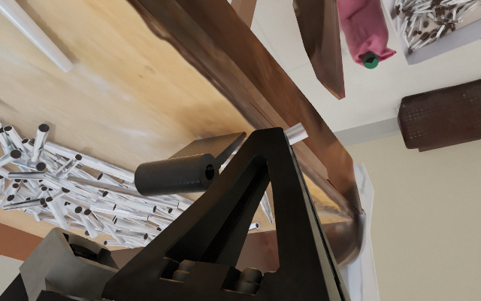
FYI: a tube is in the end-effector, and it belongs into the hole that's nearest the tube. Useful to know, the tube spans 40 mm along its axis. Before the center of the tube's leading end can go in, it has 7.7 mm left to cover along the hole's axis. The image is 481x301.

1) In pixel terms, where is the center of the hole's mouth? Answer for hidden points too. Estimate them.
(209, 172)
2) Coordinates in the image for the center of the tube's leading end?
(223, 170)
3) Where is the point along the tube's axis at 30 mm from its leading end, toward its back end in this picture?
(283, 139)
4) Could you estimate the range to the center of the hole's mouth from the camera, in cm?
13.0 cm
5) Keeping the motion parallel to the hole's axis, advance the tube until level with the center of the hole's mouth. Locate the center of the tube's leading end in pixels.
(209, 171)
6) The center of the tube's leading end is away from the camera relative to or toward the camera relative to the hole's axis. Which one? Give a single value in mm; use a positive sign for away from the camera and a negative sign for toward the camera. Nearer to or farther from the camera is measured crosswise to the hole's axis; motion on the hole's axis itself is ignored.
-0.5
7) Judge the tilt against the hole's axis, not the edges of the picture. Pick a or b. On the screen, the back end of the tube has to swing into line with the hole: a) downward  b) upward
a
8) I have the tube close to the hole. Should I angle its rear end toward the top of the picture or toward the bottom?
Bottom
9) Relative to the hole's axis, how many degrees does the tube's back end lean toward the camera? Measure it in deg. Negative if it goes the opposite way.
-11
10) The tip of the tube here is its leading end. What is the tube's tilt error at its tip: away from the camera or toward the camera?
The tip is off by 11° toward the camera.
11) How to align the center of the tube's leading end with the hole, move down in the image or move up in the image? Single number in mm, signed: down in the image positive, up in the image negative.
+0.1
